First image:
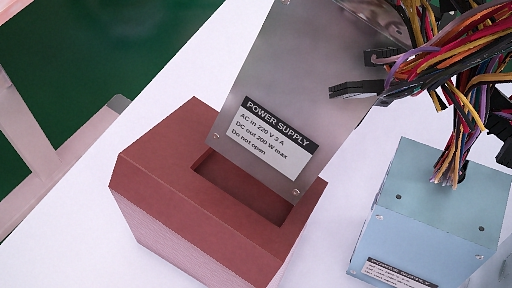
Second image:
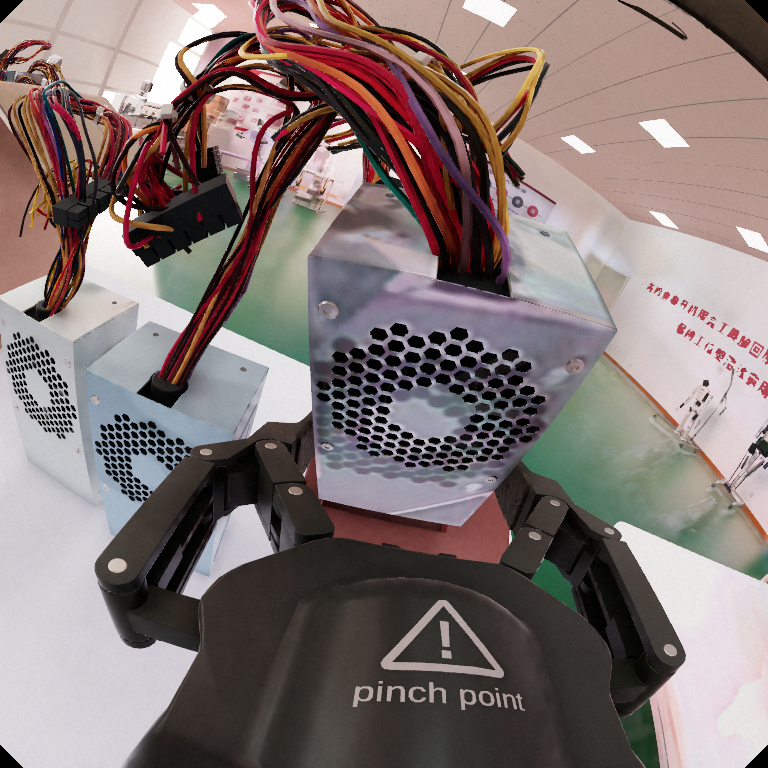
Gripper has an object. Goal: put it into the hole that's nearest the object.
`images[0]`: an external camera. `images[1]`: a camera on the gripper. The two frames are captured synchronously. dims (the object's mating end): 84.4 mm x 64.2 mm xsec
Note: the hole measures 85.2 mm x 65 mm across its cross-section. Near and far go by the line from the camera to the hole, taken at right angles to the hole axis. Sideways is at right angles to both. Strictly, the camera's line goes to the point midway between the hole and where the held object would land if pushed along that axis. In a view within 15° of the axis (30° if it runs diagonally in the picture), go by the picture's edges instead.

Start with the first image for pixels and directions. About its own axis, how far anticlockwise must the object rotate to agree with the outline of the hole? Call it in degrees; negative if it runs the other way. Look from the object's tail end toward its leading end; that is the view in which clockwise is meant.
0
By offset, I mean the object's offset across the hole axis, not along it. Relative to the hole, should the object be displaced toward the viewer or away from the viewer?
Toward the viewer
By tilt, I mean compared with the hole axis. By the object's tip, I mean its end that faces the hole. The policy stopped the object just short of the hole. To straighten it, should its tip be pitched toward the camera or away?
Its tip should be pitched toward the camera.
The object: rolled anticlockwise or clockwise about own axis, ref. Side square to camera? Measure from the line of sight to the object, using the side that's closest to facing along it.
Clockwise
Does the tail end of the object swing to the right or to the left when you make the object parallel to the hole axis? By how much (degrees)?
2° left
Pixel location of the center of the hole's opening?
(251, 176)
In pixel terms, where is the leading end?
(266, 151)
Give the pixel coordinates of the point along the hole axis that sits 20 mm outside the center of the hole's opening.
(260, 159)
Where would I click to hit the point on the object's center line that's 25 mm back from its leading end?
(279, 131)
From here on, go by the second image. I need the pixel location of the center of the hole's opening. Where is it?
(393, 475)
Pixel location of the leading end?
(398, 466)
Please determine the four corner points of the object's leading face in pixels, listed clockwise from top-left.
(344, 411), (466, 437), (460, 526), (318, 498)
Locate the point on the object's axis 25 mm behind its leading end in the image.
(405, 445)
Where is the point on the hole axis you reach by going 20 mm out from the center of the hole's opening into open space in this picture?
(398, 464)
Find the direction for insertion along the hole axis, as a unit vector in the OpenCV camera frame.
[-0.15, 0.57, 0.81]
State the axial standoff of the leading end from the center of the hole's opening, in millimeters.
27
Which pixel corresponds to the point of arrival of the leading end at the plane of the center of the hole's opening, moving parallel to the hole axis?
(391, 481)
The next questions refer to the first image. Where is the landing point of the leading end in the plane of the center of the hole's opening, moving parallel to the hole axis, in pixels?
(253, 174)
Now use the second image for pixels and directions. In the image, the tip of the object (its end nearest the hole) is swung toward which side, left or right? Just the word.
right
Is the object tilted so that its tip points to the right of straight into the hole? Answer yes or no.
yes
